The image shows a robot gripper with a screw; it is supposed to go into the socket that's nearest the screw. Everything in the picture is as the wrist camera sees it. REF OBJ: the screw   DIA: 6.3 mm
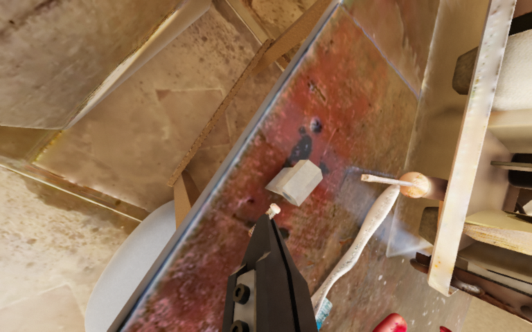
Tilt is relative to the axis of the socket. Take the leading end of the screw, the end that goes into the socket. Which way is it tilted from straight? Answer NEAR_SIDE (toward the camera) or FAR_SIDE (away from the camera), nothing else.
NEAR_SIDE
